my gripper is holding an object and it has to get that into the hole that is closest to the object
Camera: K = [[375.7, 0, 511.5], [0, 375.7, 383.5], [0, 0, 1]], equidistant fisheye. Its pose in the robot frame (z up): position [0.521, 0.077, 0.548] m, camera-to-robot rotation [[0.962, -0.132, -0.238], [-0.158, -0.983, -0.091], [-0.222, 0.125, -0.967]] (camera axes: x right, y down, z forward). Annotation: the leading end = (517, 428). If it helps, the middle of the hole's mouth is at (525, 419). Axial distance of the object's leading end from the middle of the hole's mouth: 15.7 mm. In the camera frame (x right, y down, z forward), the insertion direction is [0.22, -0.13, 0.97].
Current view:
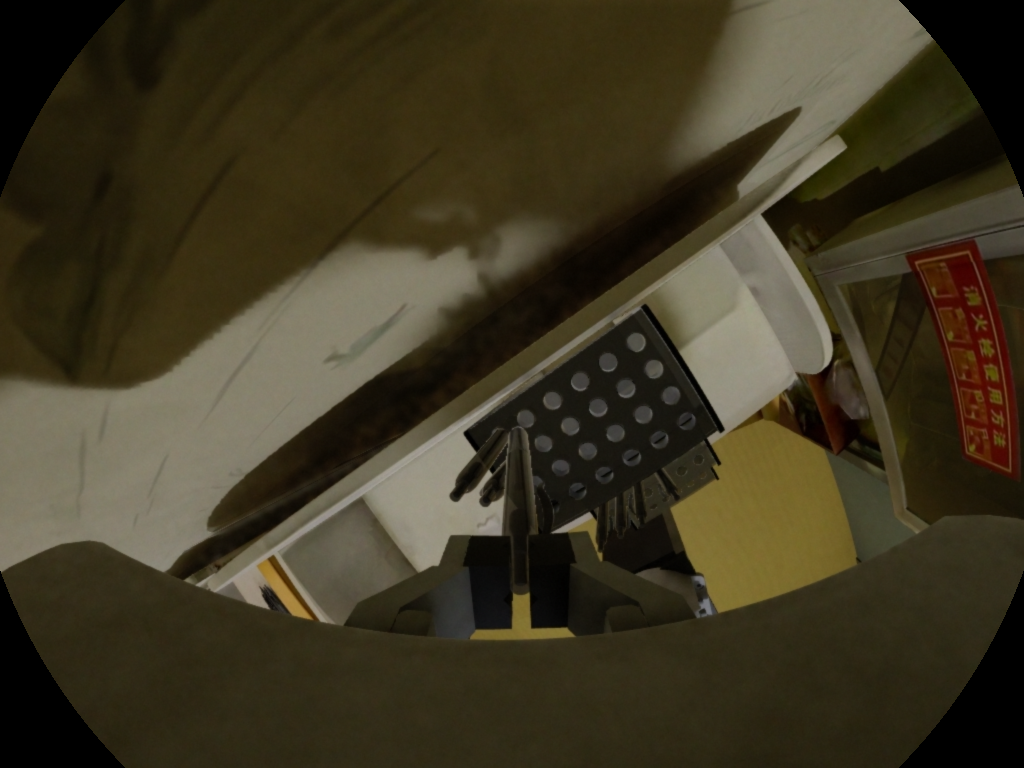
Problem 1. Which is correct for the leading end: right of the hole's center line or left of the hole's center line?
Left
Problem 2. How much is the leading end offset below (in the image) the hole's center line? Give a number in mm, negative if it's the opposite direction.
2
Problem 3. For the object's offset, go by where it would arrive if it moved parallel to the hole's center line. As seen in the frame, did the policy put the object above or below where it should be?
Below
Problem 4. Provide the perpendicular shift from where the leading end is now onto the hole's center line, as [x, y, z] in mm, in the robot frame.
[1.9, 2.2, 0.0]
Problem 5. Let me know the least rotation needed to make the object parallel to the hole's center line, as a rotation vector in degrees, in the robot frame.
[-3, -12, 0]
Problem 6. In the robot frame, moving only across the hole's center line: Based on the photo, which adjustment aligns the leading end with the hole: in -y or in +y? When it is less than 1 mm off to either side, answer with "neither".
+y
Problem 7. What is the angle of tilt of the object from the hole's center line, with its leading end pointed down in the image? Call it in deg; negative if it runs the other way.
-1
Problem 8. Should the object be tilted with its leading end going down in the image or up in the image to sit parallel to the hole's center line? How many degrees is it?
1° down
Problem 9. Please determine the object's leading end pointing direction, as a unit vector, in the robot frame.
[-0.21, 0.04, -0.98]
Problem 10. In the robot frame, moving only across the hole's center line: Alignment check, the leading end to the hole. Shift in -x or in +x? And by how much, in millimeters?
2 mm +x
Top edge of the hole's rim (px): (525, 410)
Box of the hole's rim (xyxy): [516, 410, 534, 427]
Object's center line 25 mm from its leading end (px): (518, 441)
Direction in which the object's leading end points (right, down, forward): [0.01, -0.14, 0.99]
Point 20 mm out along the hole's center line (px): (518, 426)
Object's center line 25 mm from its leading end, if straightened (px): (507, 440)
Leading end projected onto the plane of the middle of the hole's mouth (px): (523, 422)
